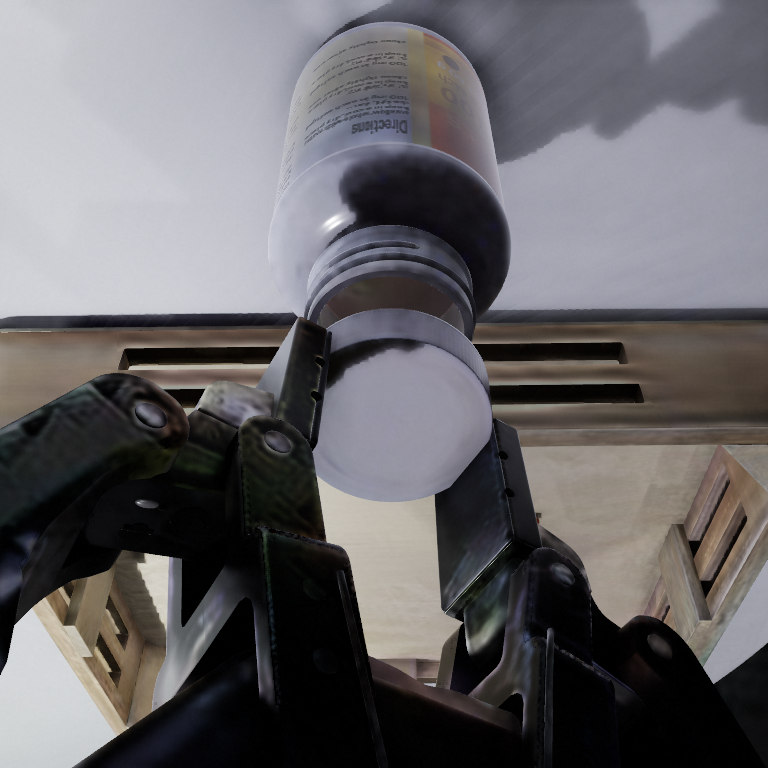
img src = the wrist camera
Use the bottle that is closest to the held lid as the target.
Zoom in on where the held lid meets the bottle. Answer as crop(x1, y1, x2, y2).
crop(220, 240, 520, 540)
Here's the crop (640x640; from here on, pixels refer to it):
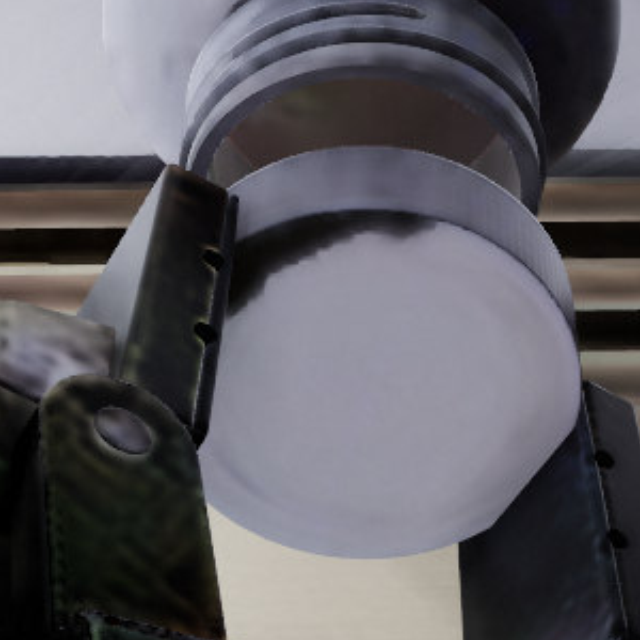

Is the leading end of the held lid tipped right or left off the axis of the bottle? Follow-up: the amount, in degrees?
0 deg

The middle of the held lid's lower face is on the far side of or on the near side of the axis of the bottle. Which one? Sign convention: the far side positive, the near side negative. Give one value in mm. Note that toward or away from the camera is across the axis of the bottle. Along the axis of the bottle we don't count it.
5.7

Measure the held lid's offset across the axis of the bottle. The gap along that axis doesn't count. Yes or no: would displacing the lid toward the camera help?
Yes

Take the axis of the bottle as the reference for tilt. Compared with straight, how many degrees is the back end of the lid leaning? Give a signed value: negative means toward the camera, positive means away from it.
-13°

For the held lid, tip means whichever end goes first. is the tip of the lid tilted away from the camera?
yes
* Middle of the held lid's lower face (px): (365, 328)
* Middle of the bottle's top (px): (363, 204)
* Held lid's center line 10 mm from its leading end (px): (365, 389)
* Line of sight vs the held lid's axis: 34 deg
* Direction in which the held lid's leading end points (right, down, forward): [0.01, -0.54, 0.84]
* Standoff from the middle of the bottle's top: 11.4 mm
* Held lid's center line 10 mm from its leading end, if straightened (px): (366, 407)
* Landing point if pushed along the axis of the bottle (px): (364, 246)
